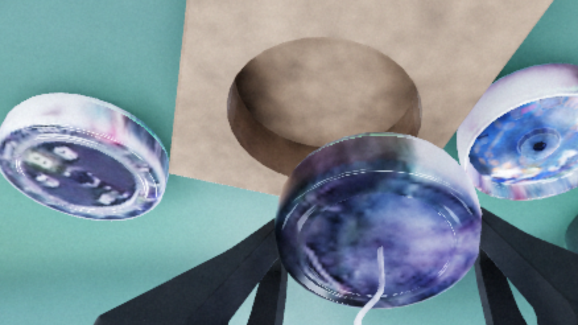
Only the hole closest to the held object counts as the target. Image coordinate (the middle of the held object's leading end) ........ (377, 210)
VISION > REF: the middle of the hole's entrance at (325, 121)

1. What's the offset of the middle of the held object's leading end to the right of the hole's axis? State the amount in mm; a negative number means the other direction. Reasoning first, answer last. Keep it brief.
Leading end at (377, 210), hole at (325, 121)
Gap along the axis ≈ 31.7 mm
Pushed straight in, it lands at (373, 140)
Its miss has a component of 47.7 px right
Scale that way ≈ 2.8 px/mm
Offset = 47.7 / 2.8 = 17.0 mm
Answer: 17.0

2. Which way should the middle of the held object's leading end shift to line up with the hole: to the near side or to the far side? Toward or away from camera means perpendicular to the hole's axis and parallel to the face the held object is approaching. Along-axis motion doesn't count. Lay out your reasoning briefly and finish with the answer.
Leading end at (377, 210), hole at (325, 121)
Gap along the axis ≈ 31.7 mm
Pushed straight in, it lands at (373, 140)
Its miss has a component of 19.6 px to the far side
Scale that way ≈ 2.02 px/mm
Offset = 19.6 / 2.02 = 9.7 mm
Answer: Near side

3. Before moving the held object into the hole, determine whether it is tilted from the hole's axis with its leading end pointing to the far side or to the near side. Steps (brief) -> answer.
Leading end at (377, 210)
30 mm back along its center line: (380, 282)
If it were straight, that would be at (381, 293)
The difference has a component of 9.4 px to the near side
At about 1.61 px/mm, that's 9.4 / 1.61 = 5.8 mm
Its back end leans asin(5.8 / 30) = 11° that way, so its leading end points to the far side
Answer: Far side
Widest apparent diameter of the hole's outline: 196 px
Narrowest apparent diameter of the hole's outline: 144 px
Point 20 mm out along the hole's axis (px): (324, 164)
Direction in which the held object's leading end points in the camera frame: [0.00, -0.69, 0.73]
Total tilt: 11°
